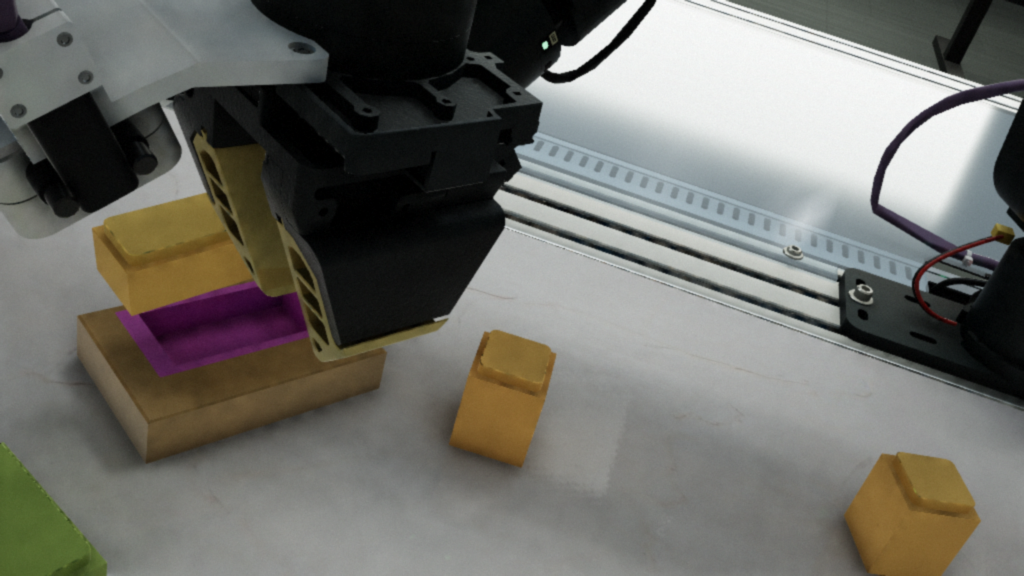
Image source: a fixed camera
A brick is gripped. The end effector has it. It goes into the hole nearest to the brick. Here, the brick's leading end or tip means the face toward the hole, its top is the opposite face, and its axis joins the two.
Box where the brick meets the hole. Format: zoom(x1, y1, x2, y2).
zoom(0, 100, 440, 540)
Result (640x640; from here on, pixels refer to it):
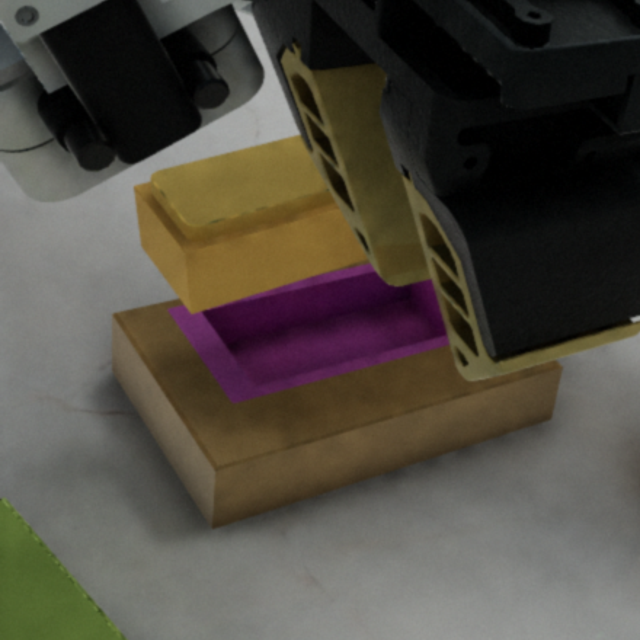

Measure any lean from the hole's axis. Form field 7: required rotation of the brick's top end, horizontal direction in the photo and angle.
Right, 6°

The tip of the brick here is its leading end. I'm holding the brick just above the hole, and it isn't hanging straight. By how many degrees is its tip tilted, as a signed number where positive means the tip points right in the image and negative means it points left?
6°

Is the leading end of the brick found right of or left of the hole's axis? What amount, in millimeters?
16.5 mm left

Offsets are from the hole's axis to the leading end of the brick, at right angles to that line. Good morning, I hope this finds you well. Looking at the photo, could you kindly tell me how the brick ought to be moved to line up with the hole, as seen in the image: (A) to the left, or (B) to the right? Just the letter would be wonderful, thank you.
B

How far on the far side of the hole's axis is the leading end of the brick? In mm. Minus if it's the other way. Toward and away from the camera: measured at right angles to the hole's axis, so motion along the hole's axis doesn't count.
-10.4

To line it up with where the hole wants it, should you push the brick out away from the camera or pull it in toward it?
Push out

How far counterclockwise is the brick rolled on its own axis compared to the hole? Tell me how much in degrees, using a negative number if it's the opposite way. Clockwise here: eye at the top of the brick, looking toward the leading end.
0

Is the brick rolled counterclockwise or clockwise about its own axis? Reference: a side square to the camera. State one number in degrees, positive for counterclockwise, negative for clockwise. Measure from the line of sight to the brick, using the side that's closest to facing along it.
24

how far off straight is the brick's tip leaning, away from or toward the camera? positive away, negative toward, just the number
+2°
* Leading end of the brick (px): x=285, y=244
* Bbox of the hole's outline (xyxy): [201, 262, 473, 386]
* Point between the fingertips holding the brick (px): x=359, y=197
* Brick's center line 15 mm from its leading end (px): x=282, y=197
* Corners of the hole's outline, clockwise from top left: x=201, y=311, x=415, y=262, x=473, y=328, x=255, y=386
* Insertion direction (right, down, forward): [-0.24, 0.80, 0.55]
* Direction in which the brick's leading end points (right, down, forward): [-0.14, 0.79, 0.60]
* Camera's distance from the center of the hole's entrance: 43.5 cm
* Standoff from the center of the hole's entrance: 32.0 mm
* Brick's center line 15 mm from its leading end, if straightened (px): x=288, y=197
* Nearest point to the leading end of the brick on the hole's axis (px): x=350, y=228
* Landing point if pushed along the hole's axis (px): x=277, y=338
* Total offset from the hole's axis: 19.5 mm
